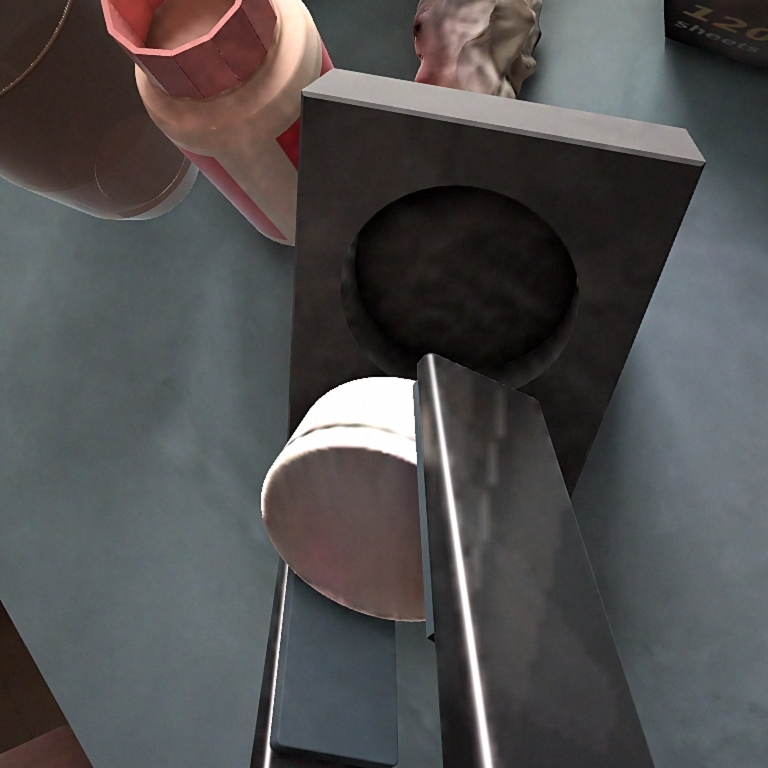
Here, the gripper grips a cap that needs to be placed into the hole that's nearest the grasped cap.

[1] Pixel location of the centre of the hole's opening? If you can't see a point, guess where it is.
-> (455, 302)
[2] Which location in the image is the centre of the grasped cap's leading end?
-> (403, 467)
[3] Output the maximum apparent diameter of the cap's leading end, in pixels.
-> 220
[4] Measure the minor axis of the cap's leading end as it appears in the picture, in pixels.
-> 163
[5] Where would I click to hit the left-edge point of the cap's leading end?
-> (301, 433)
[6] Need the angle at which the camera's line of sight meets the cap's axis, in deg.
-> 43
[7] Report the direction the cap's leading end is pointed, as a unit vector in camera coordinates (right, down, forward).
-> [0.29, -0.53, 0.80]
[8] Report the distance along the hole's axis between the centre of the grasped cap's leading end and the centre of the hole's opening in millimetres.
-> 19 mm
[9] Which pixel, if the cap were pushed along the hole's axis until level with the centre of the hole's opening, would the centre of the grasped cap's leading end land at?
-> (419, 408)
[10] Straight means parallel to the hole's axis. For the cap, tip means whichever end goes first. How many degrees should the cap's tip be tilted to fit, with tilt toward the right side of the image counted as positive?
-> -5°
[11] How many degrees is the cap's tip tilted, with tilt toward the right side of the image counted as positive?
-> 5°
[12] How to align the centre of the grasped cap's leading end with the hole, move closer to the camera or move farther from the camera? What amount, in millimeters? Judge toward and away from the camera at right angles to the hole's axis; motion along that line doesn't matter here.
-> 26 mm closer
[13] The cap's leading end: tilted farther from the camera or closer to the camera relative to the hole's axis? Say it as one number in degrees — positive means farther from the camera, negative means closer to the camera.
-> 1
